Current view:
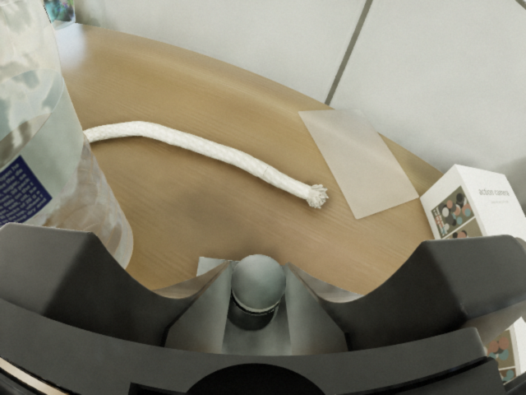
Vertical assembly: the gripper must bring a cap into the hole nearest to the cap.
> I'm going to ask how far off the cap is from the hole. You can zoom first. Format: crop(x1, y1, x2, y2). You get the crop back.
crop(190, 240, 330, 380)
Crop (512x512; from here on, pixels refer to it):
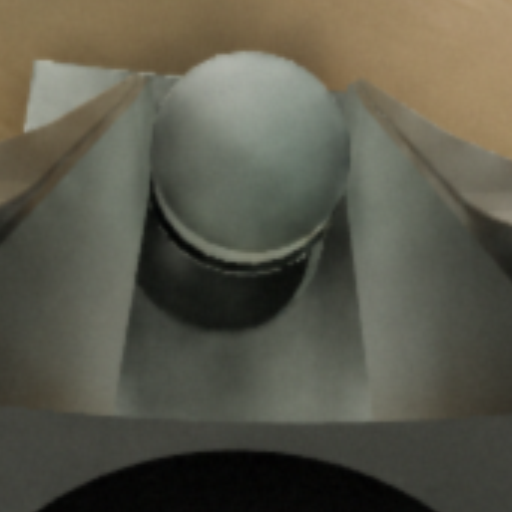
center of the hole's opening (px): [223, 227]
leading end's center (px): [244, 174]
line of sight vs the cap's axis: 16°
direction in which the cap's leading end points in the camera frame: [-0.12, 0.57, 0.82]
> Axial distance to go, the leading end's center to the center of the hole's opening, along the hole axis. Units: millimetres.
Can't tell exactly when looking along the axis: about 0 to 11 mm. A look from the side would help.
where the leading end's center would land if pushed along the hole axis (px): [241, 177]
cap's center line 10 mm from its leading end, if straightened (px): [255, 157]
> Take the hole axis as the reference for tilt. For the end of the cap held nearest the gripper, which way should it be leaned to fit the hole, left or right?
right
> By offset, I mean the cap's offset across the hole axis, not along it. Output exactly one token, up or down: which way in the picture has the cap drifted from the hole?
up
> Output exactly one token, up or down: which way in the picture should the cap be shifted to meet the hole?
down
